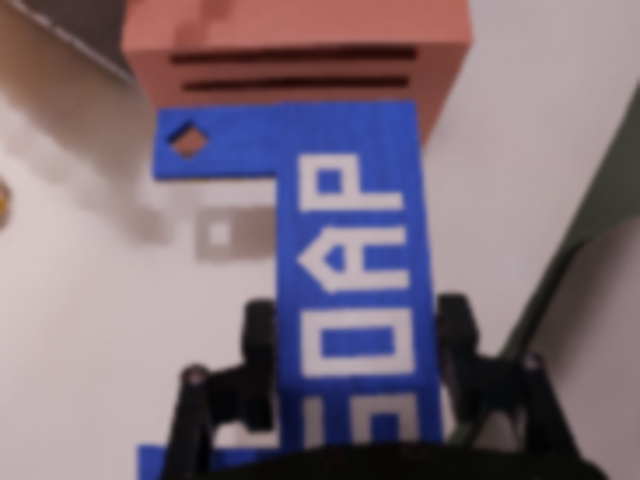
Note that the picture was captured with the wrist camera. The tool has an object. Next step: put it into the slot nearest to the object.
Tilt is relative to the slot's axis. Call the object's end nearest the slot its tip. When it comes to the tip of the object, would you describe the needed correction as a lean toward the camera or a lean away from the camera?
Toward

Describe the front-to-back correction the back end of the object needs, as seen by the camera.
Leaning away from the camera

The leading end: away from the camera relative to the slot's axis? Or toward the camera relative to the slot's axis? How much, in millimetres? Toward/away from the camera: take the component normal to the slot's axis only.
Hard to tell from this view: probably between 8 mm toward and 3 mm away. I'd look again from closer, or from another side.
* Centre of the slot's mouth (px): (293, 55)
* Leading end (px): (285, 108)
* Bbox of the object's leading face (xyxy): [159, 100, 414, 117]
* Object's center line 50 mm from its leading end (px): (285, 257)
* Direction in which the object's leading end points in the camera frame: [-0.04, -0.92, 0.39]
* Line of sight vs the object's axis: 59°
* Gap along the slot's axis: 20 mm
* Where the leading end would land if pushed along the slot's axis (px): (285, 54)
